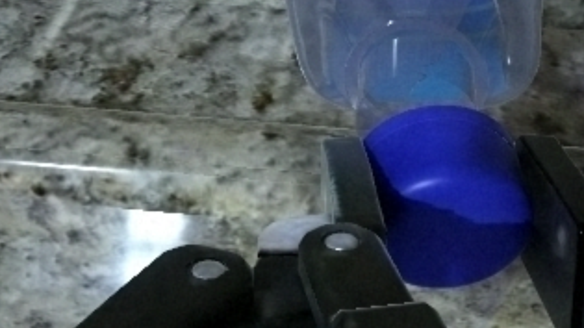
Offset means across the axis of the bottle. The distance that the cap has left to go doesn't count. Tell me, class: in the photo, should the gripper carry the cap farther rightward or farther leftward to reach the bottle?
It should carry it farther leftward.

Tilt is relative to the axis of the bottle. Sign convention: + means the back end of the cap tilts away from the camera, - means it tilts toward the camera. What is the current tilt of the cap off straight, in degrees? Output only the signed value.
+3

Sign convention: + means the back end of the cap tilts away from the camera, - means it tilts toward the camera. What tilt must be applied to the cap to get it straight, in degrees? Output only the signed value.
-3

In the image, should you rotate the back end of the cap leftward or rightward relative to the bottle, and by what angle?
Leftward, 7°

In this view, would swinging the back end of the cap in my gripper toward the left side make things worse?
No

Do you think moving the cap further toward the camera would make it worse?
Yes

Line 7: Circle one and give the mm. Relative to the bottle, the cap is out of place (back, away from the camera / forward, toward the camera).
Forward, toward the camera, 2.8 mm
